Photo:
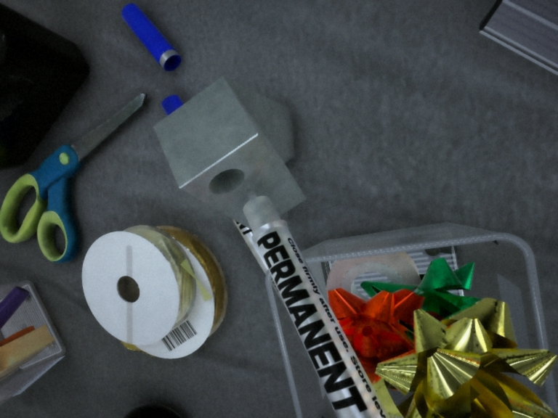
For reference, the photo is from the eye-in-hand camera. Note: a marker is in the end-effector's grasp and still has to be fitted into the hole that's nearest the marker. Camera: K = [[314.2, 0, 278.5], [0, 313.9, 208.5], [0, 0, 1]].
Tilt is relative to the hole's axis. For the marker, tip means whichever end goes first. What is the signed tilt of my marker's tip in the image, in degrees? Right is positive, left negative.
2°

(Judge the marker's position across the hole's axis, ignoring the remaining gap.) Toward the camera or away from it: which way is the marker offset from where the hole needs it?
Away

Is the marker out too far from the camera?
Yes

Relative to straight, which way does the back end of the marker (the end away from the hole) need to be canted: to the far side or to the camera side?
Far side

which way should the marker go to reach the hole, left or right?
left

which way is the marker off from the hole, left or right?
right

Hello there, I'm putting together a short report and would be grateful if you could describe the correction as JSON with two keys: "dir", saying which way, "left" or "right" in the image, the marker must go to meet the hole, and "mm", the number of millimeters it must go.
{"dir": "left", "mm": 6}
